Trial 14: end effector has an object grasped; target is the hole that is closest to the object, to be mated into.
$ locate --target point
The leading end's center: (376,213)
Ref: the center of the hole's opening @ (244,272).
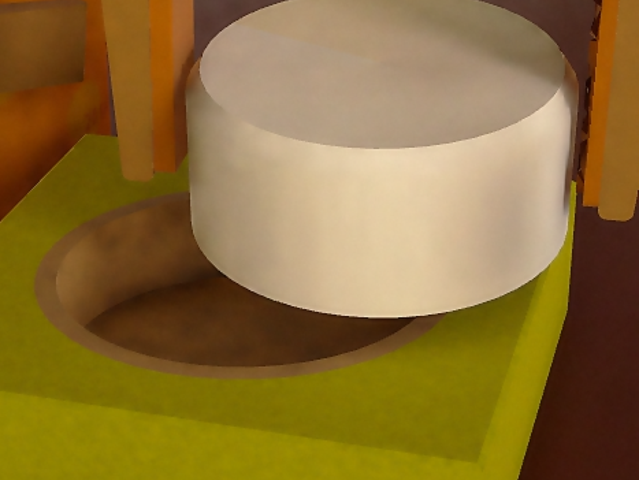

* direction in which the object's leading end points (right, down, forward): [0.06, 0.84, 0.53]
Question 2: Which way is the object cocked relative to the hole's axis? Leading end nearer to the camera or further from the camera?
further
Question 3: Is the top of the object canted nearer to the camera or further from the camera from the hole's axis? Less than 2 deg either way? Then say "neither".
nearer
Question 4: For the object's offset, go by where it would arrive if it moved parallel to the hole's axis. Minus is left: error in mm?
18.2 mm
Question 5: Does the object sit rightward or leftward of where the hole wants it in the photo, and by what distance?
Rightward, 18.2 mm
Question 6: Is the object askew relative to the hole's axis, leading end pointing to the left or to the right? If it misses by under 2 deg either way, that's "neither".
neither
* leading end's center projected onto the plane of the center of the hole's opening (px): (375,259)
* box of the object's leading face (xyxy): [192, 126, 567, 317]
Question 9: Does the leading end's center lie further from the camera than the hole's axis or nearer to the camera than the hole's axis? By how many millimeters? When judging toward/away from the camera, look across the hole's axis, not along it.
further, 4.2 mm
